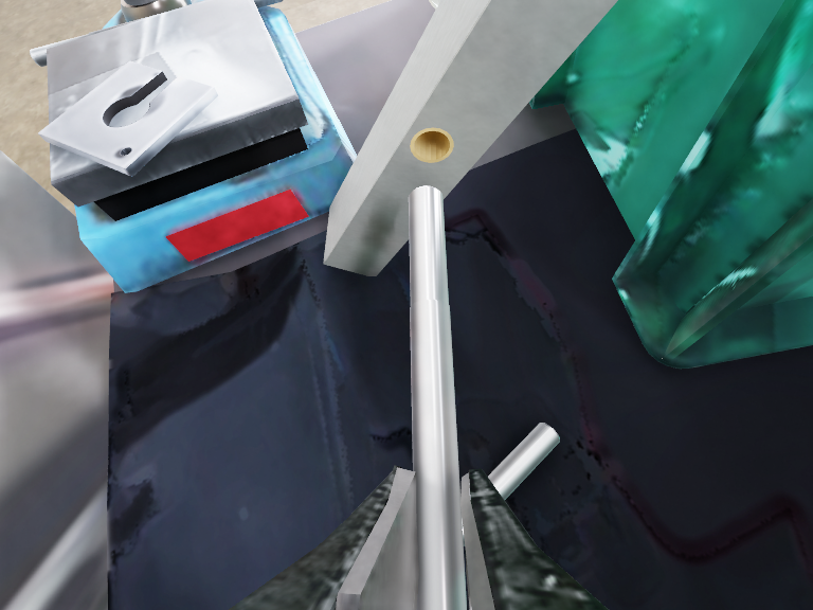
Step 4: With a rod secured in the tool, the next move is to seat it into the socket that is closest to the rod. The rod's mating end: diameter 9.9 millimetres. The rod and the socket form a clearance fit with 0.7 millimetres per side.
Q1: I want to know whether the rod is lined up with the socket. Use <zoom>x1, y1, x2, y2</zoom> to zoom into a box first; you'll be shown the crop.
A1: <zoom>280, 80, 570, 370</zoom>
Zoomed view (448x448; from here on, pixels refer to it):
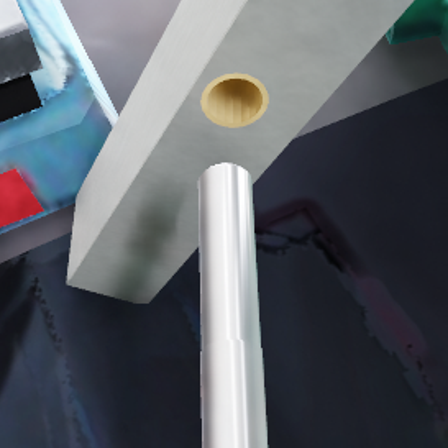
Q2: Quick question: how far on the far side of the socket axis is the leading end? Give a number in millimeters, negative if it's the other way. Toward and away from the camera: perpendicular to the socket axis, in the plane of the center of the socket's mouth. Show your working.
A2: Leading end at [224, 177], socket at [234, 101]
Gap along the axis ≈ 21.8 mm
Pushed straight in, it lands at [223, 95]
Its miss has a component of 6.6 px to the near side
Scale that way ≈ 3.95 px/mm
Offset = 6.6 / 3.95 = 1.7 mm
So: -1.7
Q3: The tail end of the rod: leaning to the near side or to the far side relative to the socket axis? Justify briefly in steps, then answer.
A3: Leading end at [224, 177]
50 mm back along its center line: [234, 439]
If it were straight, that would be at [229, 428]
The difference has a component of 12.3 px to the far side
At about 2.25 px/mm, that's 12.3 / 2.25 = 5.5 mm
Its tail end leans asin(5.5 / 50) = 6° that way, so its leading end points to the near side
So: far side
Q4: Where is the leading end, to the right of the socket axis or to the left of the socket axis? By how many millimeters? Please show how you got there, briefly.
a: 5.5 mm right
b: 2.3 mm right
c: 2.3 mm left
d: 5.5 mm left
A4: Leading end at [224, 177], socket at [234, 101]
Gap along the axis ≈ 21.8 mm
Pushed straight in, it lands at [223, 95]
Its miss has a component of 11.3 px left
Scale that way ≈ 4.91 px/mm
Offset = 11.3 / 4.91 = 2.3 mm
So: c
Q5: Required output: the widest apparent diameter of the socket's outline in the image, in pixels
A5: 56 px
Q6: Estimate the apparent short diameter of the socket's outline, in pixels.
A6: 44 px
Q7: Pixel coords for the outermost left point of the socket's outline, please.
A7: [206, 103]
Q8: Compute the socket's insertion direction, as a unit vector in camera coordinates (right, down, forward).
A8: [0.01, -0.88, 0.47]
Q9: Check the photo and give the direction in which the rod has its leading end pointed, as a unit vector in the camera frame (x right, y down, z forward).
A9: [-0.01, -0.93, 0.37]
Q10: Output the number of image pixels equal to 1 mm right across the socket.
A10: 4.9
